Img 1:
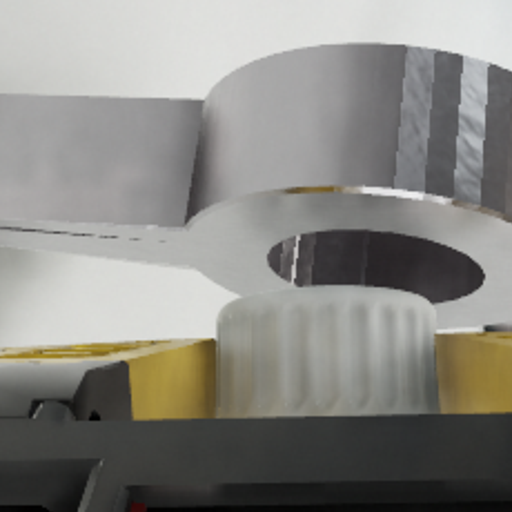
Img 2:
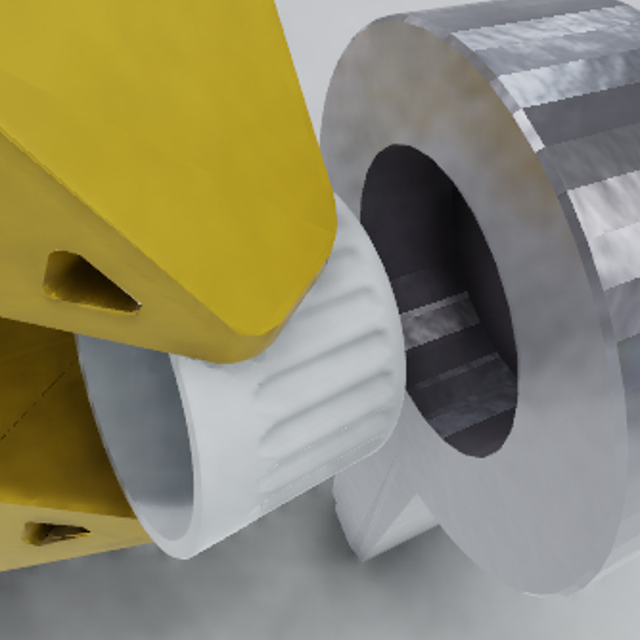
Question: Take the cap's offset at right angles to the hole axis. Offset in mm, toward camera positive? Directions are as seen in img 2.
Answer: -8 mm
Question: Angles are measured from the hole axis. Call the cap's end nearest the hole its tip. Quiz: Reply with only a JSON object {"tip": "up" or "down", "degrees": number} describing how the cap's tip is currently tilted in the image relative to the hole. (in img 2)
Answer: {"tip": "up", "degrees": 3}
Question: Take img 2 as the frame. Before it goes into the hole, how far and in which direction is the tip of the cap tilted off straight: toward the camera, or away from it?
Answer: 10° away from the camera
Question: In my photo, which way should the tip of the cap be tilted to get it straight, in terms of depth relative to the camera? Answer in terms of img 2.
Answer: Toward the camera
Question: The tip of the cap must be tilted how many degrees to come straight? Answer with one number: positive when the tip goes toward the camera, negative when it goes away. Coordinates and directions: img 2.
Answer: +10°
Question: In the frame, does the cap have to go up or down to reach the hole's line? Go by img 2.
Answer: It has to go down in the frame.
